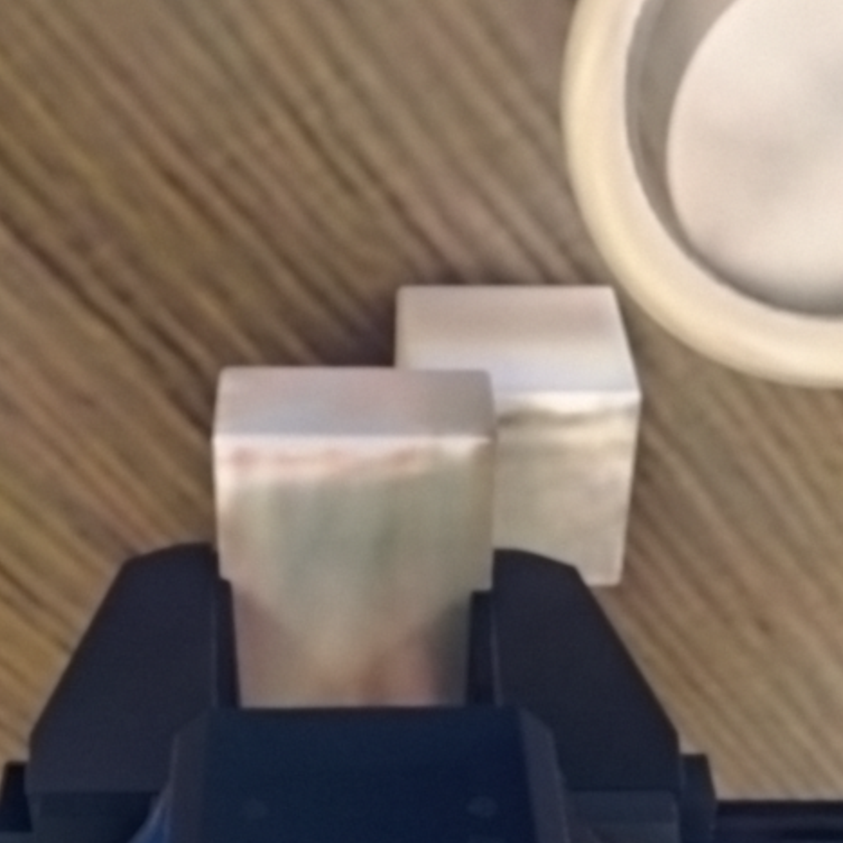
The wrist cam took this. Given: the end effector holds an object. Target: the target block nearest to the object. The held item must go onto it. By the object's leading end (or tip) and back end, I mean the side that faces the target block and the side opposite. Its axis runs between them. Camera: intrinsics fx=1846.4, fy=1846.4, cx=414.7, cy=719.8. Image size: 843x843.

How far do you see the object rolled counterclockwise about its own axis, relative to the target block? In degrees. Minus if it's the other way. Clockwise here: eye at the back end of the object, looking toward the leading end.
0
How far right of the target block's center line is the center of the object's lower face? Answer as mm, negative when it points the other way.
-20.1
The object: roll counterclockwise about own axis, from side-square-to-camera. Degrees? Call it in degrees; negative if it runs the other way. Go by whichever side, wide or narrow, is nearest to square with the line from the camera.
-1
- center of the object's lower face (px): (355, 594)
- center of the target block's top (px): (515, 494)
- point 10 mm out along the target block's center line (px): (522, 539)
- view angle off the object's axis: 35°
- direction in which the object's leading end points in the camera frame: [-0.03, -0.63, 0.78]
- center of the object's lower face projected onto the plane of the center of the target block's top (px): (354, 510)
